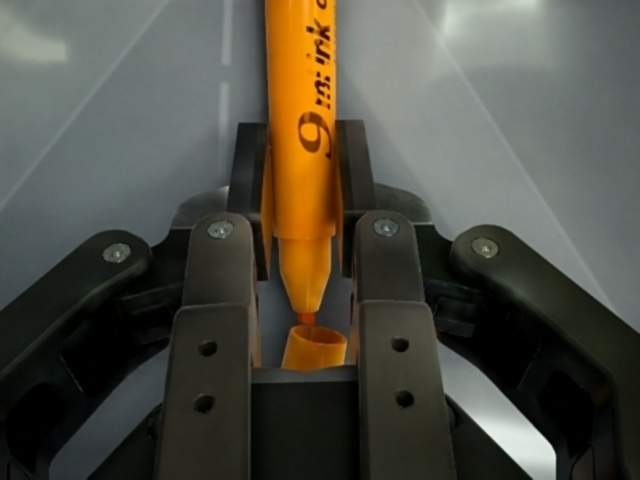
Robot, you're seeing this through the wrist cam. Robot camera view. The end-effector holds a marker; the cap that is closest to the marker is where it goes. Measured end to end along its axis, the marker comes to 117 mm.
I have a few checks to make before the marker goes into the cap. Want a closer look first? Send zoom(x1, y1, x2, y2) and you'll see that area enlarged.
zoom(220, 220, 380, 380)
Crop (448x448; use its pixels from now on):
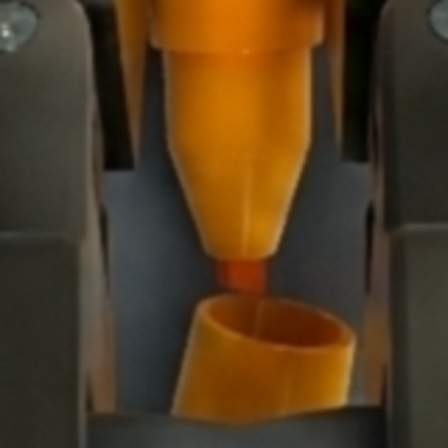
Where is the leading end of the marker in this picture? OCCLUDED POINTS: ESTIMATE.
(246, 298)
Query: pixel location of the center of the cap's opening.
(275, 321)
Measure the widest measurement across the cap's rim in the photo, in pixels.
138
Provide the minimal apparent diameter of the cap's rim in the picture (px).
43
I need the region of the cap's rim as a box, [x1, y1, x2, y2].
[208, 297, 344, 347]
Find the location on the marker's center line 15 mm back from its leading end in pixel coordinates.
(243, 152)
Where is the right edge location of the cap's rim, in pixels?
(344, 334)
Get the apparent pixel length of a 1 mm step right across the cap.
10.1
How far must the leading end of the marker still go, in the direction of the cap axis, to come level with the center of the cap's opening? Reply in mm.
1 mm
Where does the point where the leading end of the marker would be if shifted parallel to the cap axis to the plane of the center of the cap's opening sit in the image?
(244, 309)
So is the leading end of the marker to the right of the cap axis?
No
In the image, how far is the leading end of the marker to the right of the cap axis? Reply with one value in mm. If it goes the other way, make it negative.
-3
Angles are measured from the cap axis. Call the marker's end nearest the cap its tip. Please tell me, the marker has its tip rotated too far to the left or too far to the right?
Too far to the right.
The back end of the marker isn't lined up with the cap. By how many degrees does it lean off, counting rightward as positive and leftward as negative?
-11°
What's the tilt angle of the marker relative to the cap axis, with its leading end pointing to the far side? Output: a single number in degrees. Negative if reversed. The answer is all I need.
1
